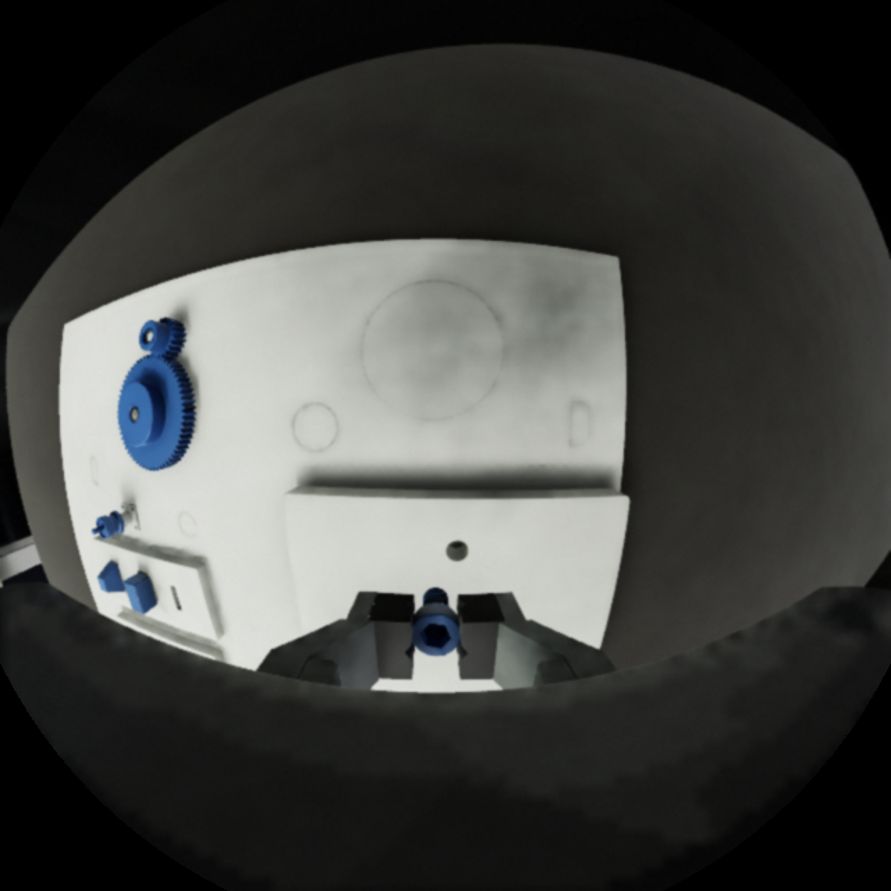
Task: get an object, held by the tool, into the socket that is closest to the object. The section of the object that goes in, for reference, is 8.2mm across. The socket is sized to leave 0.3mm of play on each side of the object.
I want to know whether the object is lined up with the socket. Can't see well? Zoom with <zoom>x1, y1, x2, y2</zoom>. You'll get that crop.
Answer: <zoom>360, 500, 520, 660</zoom>
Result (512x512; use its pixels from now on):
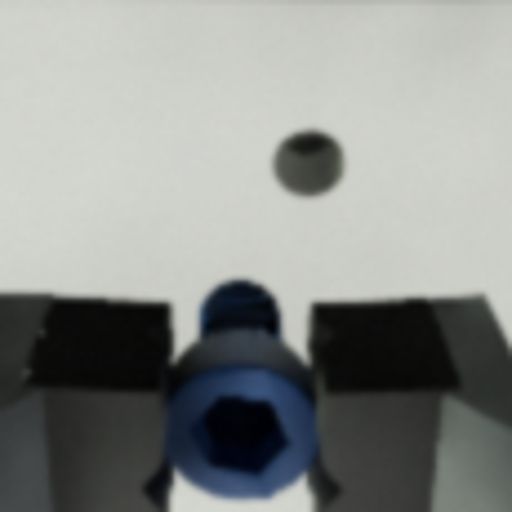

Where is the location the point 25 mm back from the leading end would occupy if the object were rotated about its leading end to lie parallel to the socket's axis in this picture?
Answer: (231, 468)

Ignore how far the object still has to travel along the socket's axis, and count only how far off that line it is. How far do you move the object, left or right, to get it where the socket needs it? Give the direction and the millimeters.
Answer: 8.1 mm right

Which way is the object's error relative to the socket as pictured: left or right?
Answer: Left

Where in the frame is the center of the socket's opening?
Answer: (309, 164)

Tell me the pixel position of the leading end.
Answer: (239, 315)

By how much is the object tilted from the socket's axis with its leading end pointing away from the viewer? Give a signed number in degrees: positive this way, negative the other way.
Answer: 12

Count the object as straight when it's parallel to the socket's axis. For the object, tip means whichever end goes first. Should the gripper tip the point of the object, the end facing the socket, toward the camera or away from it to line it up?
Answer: Toward the camera

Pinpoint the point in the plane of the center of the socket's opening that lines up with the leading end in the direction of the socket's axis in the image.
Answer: (246, 186)

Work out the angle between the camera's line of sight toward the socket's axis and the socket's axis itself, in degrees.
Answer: 24 deg

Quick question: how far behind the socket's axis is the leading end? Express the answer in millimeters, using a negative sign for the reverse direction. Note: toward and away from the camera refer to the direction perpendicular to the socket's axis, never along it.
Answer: 3.1

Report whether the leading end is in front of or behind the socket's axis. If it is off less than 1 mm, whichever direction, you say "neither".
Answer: Behind

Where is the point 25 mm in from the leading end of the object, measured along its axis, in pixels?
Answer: (237, 418)

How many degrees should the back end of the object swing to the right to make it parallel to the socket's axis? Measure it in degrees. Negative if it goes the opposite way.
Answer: -1

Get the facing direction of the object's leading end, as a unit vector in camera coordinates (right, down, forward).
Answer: [-0.02, 0.09, 1.00]

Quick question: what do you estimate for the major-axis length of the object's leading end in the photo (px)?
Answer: 80 px

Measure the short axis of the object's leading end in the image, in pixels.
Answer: 72 px
